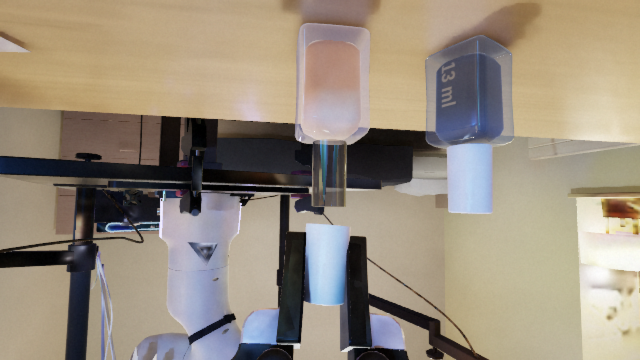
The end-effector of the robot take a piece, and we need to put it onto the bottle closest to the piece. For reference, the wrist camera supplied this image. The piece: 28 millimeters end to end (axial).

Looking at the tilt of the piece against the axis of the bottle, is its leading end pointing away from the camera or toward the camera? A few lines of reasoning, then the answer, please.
Leading end at (328, 225)
20 mm back along its center line: (324, 279)
If it were straight, that would be at (327, 278)
The difference has a component of 1.4 px toward the camera
At about 0.68 px/mm, that's 1.4 / 0.68 = 2.1 mm
Its tail end leans asin(2.1 / 20) = 6° that way, so its leading end points away from the camera
So: Away

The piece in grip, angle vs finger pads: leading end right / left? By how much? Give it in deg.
Right, 1°

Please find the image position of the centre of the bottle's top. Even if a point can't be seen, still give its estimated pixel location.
(328, 206)

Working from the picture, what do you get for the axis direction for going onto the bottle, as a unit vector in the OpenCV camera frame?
[0.01, -1.00, 0.06]

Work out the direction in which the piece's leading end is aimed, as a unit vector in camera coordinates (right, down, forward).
[0.08, -0.98, 0.17]

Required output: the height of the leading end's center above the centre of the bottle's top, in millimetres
7.1 mm

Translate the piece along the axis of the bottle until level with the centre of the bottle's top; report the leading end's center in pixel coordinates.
(328, 206)
